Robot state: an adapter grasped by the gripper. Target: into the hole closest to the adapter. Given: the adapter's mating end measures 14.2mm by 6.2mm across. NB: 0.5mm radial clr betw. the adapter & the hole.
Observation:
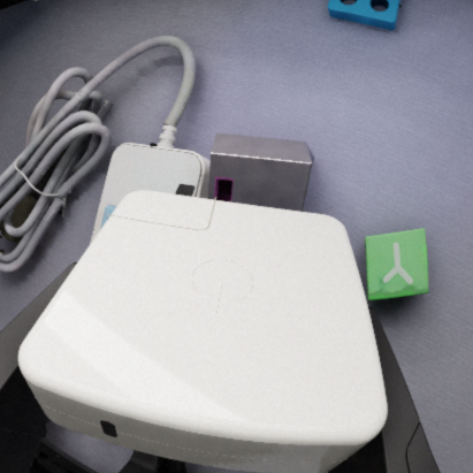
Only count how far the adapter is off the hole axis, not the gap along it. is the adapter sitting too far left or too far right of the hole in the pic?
too far left
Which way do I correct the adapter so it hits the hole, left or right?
right
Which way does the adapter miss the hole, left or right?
left
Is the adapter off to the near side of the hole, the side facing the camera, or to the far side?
near
